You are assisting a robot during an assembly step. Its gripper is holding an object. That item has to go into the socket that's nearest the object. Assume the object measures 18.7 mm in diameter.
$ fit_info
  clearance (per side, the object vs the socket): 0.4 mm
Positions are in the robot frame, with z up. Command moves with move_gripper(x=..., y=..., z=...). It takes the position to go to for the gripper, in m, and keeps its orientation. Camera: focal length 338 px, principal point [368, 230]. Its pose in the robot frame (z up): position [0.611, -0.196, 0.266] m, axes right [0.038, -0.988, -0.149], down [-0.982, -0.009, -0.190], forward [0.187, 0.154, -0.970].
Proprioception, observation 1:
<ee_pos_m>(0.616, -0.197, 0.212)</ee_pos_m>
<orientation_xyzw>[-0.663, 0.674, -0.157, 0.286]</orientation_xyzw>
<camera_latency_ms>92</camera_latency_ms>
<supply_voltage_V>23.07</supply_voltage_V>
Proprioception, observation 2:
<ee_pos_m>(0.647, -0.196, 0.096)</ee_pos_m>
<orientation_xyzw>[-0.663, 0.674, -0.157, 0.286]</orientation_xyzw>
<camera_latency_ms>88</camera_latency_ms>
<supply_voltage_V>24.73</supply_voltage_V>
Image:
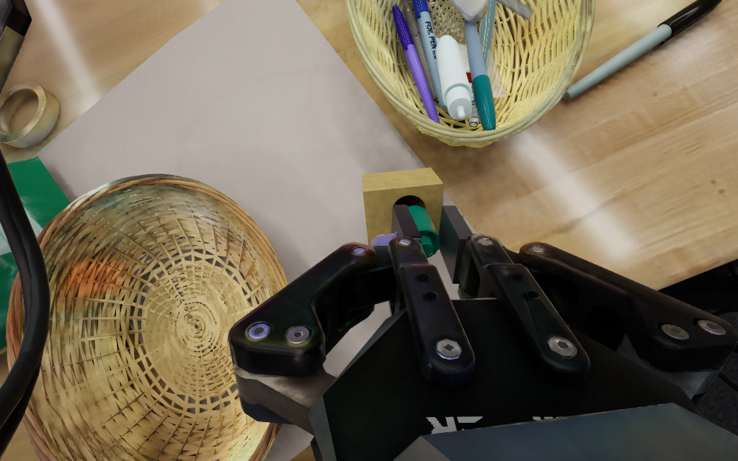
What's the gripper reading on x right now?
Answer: 0.647 m
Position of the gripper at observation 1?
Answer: (0.616, -0.197, 0.212)
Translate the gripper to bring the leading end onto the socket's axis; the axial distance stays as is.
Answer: move_gripper(x=0.651, y=-0.194, z=0.100)
